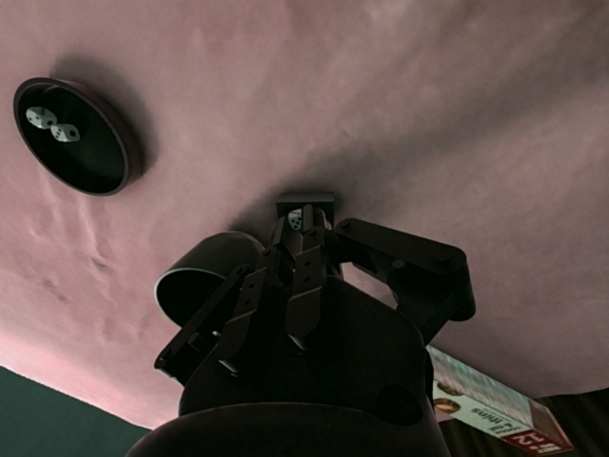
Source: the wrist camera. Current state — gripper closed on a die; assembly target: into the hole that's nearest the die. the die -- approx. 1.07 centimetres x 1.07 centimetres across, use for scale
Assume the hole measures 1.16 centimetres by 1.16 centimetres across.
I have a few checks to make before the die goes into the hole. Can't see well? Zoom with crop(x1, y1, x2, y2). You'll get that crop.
crop(250, 150, 350, 250)
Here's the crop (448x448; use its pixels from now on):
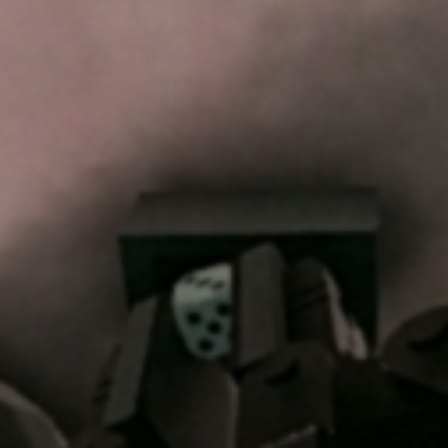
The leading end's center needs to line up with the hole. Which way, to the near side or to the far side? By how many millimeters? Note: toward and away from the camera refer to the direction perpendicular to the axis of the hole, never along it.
far side, 2.8 mm
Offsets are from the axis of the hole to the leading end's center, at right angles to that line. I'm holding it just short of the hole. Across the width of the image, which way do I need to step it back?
To the left.
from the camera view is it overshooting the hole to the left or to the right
to the right
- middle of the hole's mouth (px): [196, 291]
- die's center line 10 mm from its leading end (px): [214, 325]
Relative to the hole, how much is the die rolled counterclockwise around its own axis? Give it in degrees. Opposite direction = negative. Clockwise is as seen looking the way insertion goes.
15
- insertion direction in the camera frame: [0.12, -0.50, 0.86]
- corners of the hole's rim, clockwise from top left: [158, 260], [227, 259], [232, 321], [166, 322]
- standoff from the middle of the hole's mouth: 3.9 mm
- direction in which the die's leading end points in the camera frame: [0.01, -0.52, 0.85]
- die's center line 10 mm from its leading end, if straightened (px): [207, 324]
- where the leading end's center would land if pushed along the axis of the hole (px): [219, 284]
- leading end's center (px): [216, 295]
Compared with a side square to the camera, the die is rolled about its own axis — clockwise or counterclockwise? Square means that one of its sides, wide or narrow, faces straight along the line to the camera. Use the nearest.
counterclockwise
